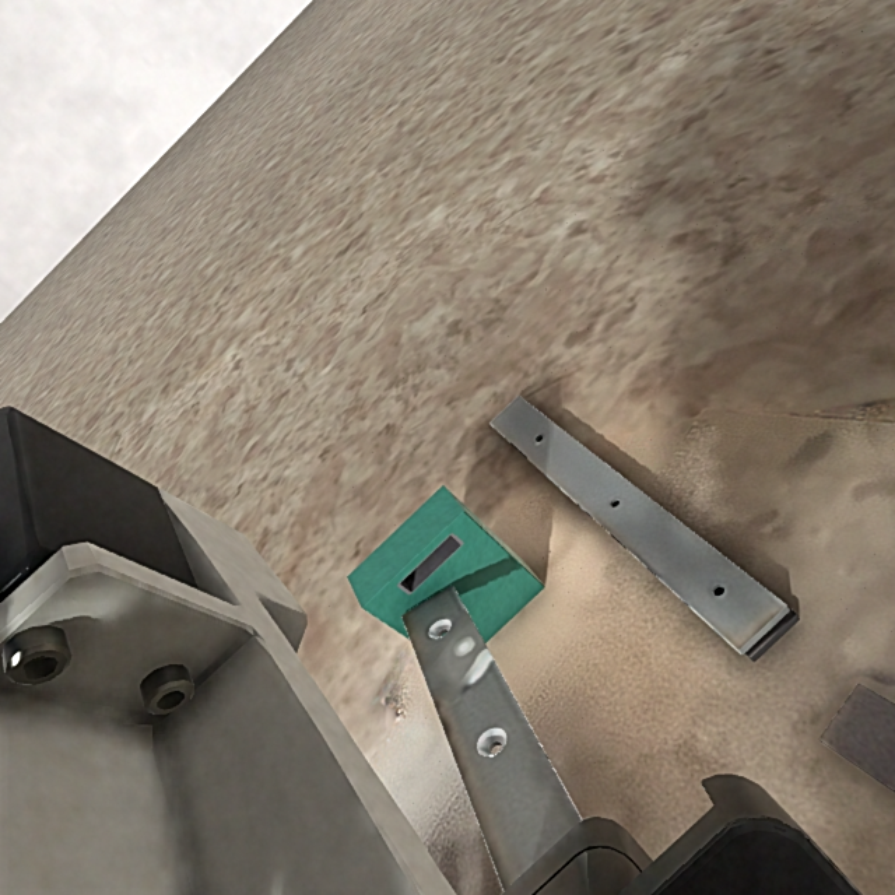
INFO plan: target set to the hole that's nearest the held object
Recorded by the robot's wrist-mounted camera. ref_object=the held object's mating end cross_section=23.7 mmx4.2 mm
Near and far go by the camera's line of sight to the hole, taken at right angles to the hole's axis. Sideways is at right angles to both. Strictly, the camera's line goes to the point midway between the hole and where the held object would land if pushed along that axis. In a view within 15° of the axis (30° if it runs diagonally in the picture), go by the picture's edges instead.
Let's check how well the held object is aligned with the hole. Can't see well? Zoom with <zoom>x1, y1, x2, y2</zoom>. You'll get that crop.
<zoom>300, 440, 670, 810</zoom>
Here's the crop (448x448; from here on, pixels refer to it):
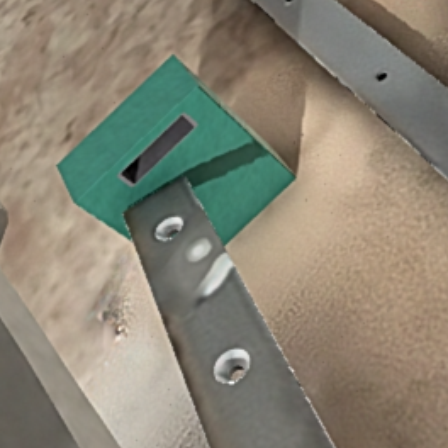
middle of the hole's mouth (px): [157, 150]
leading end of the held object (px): [155, 198]
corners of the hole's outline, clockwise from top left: [119, 173], [181, 114], [195, 126], [134, 184]
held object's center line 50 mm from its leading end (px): [198, 291]
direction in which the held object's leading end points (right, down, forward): [-0.26, -0.29, 0.92]
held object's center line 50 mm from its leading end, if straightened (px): [223, 311]
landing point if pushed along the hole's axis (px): [152, 193]

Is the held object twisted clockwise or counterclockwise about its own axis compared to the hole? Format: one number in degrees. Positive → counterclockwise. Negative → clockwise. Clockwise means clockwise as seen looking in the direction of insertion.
-15.5

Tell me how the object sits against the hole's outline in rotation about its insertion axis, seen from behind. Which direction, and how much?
Clockwise, 15.5 degrees

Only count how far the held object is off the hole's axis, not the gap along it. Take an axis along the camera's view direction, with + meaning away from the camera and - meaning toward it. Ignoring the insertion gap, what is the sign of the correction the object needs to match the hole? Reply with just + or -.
-

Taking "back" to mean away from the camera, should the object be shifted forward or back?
forward

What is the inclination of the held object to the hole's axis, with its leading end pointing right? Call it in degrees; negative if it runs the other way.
3.2

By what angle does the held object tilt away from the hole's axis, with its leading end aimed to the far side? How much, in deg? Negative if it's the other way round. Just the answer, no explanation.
13.4
